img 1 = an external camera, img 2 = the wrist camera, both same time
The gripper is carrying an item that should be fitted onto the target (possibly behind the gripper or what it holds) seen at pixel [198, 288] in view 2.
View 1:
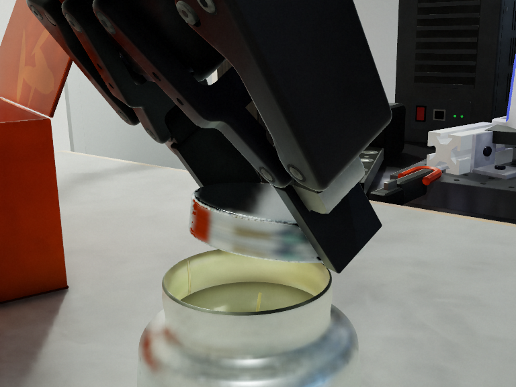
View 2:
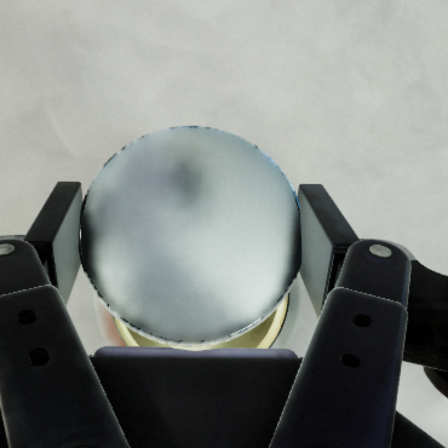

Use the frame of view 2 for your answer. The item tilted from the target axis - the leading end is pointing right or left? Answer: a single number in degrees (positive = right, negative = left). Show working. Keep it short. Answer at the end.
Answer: Leading end at (190, 239)
10 mm back along its center line: (190, 230)
If it were straight, that would be at (190, 235)
The difference has a component of 0.5 px right
At about 3.54 px/mm, that's 0.5 / 3.54 = 0.1 mm
Its rear end leans asin(0.1 / 10) = 1° that way, so its leading end points left
So: -1
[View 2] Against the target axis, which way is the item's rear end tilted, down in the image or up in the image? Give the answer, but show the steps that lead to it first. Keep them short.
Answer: Leading end at (190, 239)
10 mm back along its center line: (190, 230)
If it were straight, that would be at (190, 235)
The difference has a component of 4.6 px up in the image
At about 3.51 px/mm, that's 4.6 / 3.51 = 1.3 mm
Its rear end leans asin(1.3 / 10) = 7° that way, so its leading end points down in the image
So: Up
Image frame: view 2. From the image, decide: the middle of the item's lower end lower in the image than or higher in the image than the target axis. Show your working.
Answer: Leading end at (190, 239), target at (198, 288)
Gap along the axis ≈ 11.3 mm
Pushed straight on, it lands at (190, 242)
Its miss has a component of 46.1 px up in the image
Scale that way ≈ 3.09 px/mm
Offset = 46.1 / 3.09 = 14.9 mm
So: Higher
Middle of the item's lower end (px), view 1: (277, 234)
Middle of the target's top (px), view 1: (247, 275)
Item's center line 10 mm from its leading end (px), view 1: (279, 207)
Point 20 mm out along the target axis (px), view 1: (245, 221)
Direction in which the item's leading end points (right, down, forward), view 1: [-0.10, 0.98, 0.20]
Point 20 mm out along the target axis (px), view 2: (199, 288)
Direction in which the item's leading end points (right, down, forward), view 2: [0.00, 0.25, 0.97]
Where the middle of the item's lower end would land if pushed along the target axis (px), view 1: (277, 263)
